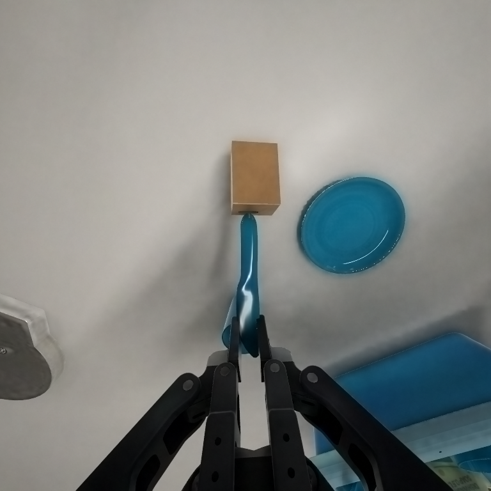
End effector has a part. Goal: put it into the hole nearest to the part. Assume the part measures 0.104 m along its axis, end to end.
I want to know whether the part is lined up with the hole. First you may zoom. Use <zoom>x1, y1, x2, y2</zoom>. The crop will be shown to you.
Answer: <zoom>210, 180, 310, 280</zoom>
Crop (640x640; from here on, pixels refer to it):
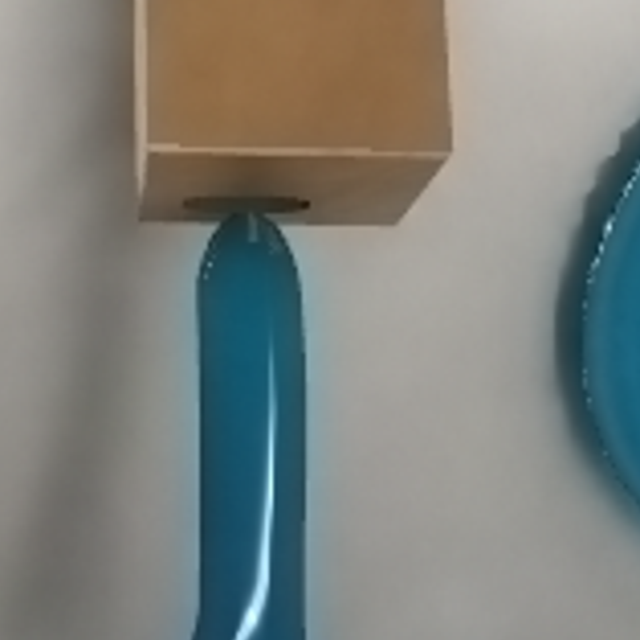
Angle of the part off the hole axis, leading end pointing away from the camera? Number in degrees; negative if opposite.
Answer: -11
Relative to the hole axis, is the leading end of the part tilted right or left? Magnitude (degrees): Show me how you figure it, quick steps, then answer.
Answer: Leading end at x=247, y=213
30 mm back along its center line: x=250, y=484
If it were straight, that would be at x=254, y=484
The difference has a component of 3.8 px left
At about 9.13 px/mm, that's 3.8 / 9.13 = 0.4 mm
Its back end leans asin(0.4 / 30) = 1° that way, so its leading end points right
=> 1° right
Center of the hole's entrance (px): x=246, y=204
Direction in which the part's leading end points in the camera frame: [-0.01, -1.00, -0.04]
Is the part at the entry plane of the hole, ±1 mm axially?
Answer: Yes
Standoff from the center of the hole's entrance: 0.8 mm
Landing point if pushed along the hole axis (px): x=247, y=206
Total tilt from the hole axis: 11°
